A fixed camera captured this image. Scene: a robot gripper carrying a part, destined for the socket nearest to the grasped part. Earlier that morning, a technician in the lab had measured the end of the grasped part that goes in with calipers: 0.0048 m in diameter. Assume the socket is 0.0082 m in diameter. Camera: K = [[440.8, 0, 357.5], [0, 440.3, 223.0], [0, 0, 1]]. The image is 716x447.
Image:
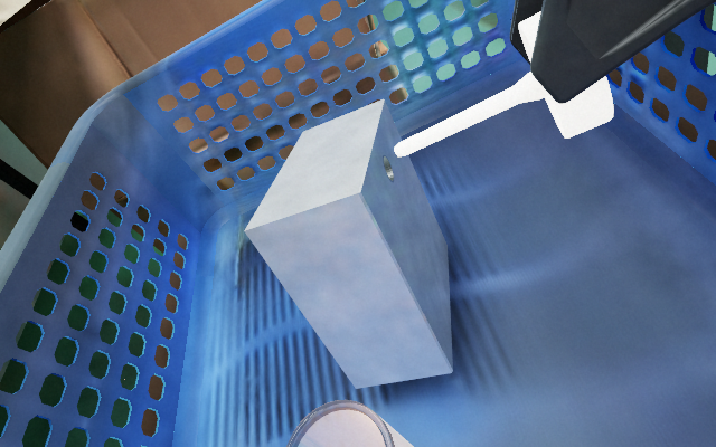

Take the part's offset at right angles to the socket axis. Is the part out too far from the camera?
No
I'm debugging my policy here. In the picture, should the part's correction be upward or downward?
Downward
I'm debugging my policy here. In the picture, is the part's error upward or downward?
Upward
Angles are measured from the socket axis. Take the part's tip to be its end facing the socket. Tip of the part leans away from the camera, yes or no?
Yes
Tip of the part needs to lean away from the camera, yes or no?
No
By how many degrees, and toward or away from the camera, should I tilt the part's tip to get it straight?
3 degrees, toward the camera.
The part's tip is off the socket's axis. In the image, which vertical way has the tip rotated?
Down
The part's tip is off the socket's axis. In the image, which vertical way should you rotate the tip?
Up
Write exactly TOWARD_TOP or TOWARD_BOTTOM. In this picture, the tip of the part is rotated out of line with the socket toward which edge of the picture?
TOWARD_BOTTOM
